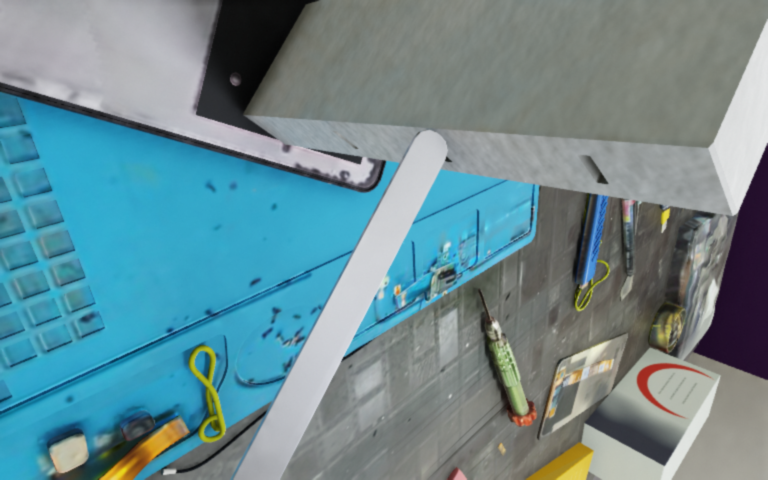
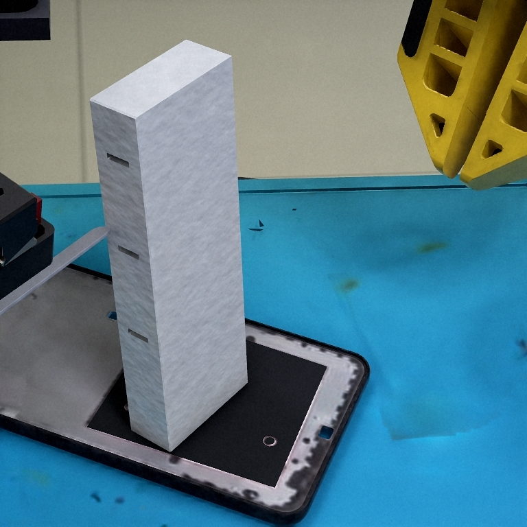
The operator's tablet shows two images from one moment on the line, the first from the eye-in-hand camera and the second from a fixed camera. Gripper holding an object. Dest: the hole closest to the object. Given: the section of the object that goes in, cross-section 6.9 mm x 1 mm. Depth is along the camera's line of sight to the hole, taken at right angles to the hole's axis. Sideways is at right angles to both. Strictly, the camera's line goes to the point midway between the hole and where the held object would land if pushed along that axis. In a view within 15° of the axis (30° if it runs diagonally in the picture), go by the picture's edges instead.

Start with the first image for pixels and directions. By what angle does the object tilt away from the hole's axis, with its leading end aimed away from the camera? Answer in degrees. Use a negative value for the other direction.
-1
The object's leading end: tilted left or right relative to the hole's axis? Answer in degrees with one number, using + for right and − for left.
0
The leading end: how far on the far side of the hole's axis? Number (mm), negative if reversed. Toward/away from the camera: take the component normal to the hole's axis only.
-9.1
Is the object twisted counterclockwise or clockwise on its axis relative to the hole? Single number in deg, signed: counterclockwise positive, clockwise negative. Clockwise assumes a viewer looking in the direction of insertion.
+17
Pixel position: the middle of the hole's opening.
(438, 151)
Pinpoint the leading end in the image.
(437, 133)
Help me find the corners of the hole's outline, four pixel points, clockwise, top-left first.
(422, 139), (429, 140), (453, 162), (446, 161)
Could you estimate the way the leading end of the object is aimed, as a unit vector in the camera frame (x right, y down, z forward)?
[0.46, -0.88, 0.10]
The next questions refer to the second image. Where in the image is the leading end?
(106, 227)
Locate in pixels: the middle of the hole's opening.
(128, 252)
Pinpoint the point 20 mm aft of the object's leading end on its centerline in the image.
(55, 264)
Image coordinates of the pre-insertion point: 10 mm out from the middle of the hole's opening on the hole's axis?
(103, 270)
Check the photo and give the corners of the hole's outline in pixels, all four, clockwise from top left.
(117, 244), (138, 254), (139, 260), (118, 250)
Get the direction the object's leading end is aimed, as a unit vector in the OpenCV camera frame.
[0.61, -0.52, 0.61]
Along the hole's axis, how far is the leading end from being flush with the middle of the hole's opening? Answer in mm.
0.4 mm
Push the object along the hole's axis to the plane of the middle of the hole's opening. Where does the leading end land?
(107, 226)
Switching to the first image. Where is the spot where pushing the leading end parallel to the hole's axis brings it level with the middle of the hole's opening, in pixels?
(438, 131)
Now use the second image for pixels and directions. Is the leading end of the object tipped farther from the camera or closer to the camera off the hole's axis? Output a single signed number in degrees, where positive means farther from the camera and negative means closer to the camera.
0
